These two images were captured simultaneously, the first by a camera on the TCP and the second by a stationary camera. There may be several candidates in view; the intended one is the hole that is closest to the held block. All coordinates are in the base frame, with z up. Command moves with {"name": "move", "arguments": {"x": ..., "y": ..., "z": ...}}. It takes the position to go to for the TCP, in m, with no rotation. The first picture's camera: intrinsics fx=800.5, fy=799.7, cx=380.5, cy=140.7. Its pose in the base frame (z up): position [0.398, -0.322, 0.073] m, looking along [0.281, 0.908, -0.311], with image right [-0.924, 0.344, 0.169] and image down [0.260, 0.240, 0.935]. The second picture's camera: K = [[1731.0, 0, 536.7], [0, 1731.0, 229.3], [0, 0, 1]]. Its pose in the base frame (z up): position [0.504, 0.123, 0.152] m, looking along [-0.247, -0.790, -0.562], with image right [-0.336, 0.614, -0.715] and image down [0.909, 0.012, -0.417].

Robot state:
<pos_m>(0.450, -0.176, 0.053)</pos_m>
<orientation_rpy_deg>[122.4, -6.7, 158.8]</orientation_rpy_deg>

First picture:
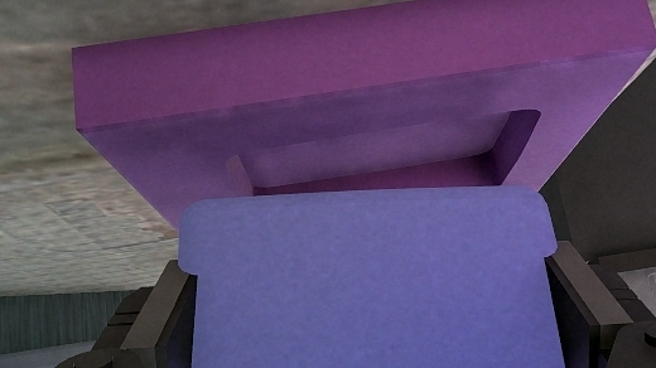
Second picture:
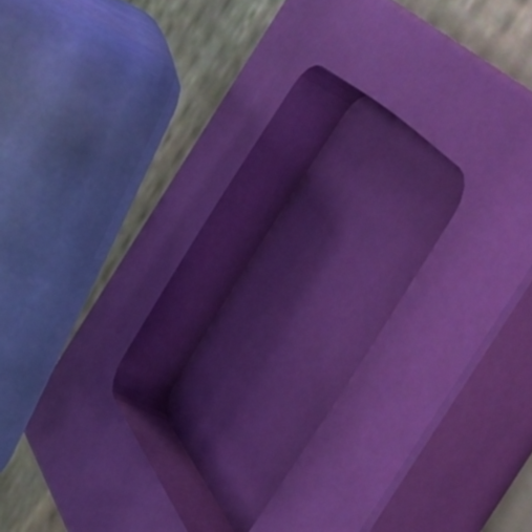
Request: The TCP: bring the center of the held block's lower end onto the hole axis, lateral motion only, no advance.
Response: {"name": "move", "arguments": {"x": 0.449, "y": -0.154, "z": 0.053}}
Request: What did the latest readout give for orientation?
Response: [122.4, -6.7, 158.8]
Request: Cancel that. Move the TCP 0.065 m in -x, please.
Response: {"name": "move", "arguments": {"x": 0.385, "y": -0.176, "z": 0.053}}
